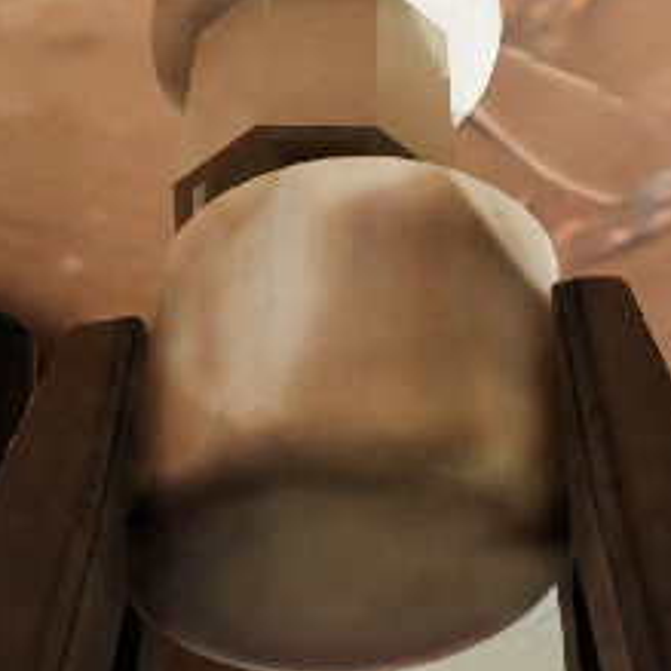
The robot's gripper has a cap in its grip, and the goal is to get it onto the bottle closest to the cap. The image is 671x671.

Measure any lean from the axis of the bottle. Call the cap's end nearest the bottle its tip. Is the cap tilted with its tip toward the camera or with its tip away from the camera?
It's tilted 4° with its tip toward the camera.
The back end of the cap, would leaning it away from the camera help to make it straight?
No
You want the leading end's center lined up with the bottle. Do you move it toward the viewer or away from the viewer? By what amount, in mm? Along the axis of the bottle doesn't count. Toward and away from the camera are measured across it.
2.7 mm away
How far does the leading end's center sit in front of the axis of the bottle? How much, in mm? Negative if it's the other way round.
2.7
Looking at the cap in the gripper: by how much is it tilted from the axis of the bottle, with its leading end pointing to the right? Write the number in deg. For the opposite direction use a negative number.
1
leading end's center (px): [360, 272]
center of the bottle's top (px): [314, 225]
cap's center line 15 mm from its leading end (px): [352, 491]
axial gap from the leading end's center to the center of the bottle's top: 6.3 mm
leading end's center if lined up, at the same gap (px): [310, 297]
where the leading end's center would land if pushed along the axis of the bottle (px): [361, 201]
